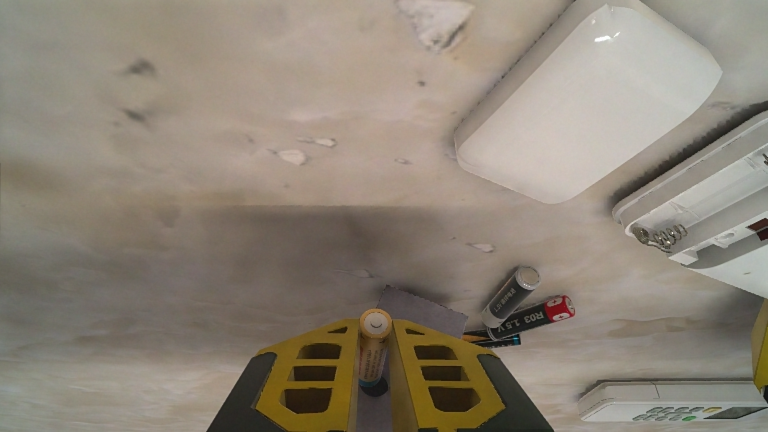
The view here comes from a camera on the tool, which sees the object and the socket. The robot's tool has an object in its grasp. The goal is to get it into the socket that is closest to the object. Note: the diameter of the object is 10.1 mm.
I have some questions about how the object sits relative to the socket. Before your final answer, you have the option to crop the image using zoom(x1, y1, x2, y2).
zoom(320, 310, 420, 410)
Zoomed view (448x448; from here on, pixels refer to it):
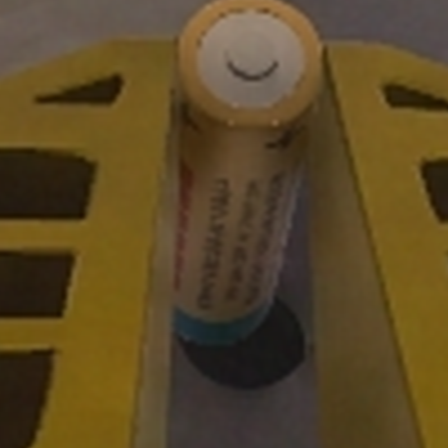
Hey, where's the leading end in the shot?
[212, 288]
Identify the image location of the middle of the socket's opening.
[246, 315]
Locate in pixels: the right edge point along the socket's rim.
[317, 327]
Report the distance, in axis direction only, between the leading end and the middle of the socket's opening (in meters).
0.004
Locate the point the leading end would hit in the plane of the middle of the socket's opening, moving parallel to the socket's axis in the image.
[210, 303]
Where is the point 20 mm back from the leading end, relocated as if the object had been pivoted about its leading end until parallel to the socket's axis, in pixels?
[223, 207]
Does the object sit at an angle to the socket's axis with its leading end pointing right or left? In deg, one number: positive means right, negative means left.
-1
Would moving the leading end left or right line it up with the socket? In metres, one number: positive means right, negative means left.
0.003
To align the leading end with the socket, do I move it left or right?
right
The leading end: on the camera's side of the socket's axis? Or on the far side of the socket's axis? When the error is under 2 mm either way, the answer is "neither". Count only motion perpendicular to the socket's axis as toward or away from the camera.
neither
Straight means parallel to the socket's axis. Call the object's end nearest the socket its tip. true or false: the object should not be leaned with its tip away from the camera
false
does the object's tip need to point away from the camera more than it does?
yes
